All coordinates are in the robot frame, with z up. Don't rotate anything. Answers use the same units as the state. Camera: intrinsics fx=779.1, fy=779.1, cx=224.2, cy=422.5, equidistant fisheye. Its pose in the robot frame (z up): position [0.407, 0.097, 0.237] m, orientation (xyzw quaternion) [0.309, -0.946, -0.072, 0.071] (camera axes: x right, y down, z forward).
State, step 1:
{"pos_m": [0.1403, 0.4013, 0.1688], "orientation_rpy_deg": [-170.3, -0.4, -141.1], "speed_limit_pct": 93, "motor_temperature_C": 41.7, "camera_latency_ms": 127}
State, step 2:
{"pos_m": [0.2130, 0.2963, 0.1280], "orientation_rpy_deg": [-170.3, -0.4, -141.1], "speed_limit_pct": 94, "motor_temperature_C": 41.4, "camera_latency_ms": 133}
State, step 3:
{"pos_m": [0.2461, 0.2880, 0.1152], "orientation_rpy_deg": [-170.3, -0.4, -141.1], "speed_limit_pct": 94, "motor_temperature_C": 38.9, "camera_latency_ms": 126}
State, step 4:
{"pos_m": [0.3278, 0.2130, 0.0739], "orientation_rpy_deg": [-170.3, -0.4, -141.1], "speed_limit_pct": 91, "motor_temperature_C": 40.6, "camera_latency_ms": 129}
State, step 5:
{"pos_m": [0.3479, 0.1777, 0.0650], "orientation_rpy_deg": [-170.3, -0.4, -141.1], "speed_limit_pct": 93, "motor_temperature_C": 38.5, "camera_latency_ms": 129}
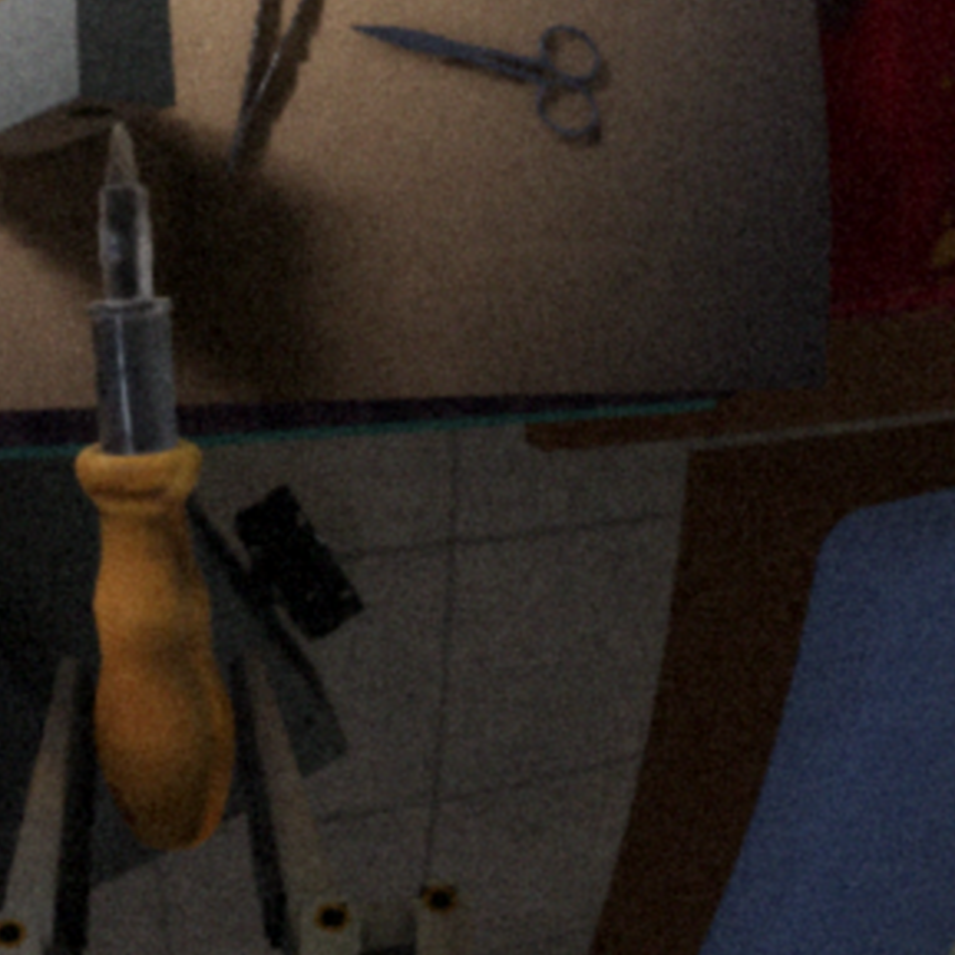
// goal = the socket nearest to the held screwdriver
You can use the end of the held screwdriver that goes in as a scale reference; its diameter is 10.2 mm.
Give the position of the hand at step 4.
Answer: [0.3278, 0.2130, 0.0739]
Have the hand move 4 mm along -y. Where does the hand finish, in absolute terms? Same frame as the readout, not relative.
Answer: [0.3479, 0.1737, 0.0650]
